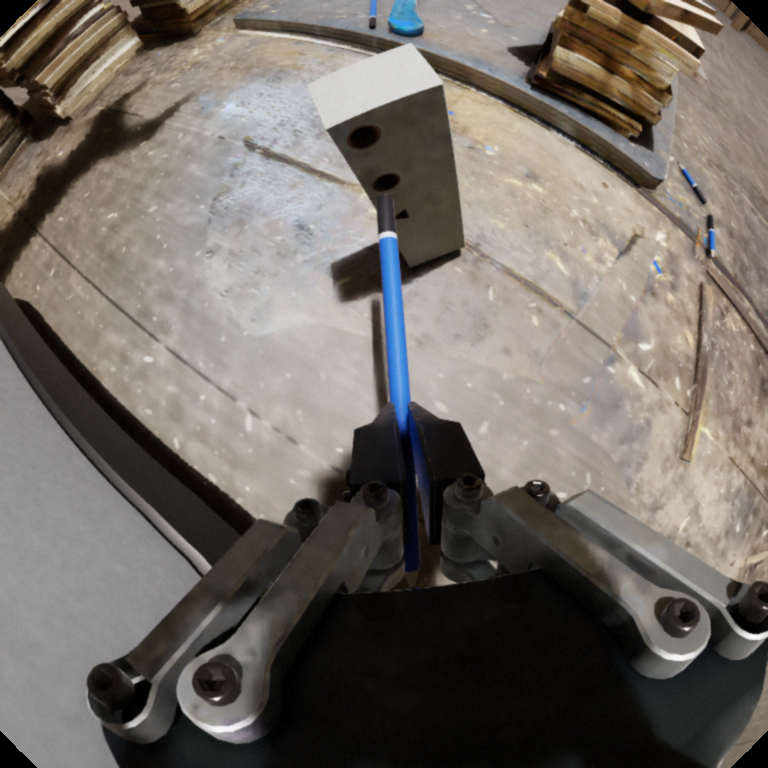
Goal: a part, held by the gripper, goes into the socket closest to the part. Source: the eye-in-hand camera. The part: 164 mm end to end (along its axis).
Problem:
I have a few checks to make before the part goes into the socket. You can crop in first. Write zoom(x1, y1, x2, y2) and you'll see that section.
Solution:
zoom(320, 140, 430, 250)
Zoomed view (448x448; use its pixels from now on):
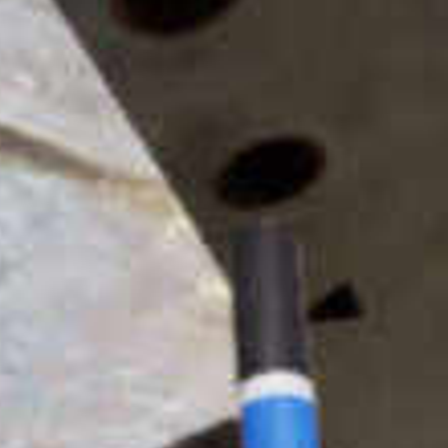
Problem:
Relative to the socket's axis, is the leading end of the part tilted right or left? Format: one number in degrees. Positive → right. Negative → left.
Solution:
14
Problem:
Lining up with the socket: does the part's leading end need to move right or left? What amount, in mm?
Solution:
3.3 mm right
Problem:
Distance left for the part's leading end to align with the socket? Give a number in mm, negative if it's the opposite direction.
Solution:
-3.3
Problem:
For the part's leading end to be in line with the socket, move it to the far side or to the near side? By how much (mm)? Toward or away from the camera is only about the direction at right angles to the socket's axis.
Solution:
1.6 mm to the near side
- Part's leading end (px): (261, 231)
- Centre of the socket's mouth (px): (270, 173)
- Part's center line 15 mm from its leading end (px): (272, 348)
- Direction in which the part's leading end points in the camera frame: [-0.07, -0.99, 0.09]
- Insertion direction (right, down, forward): [-0.32, -0.94, 0.09]
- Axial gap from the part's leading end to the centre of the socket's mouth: 5.6 mm
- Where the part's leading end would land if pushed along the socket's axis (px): (245, 192)
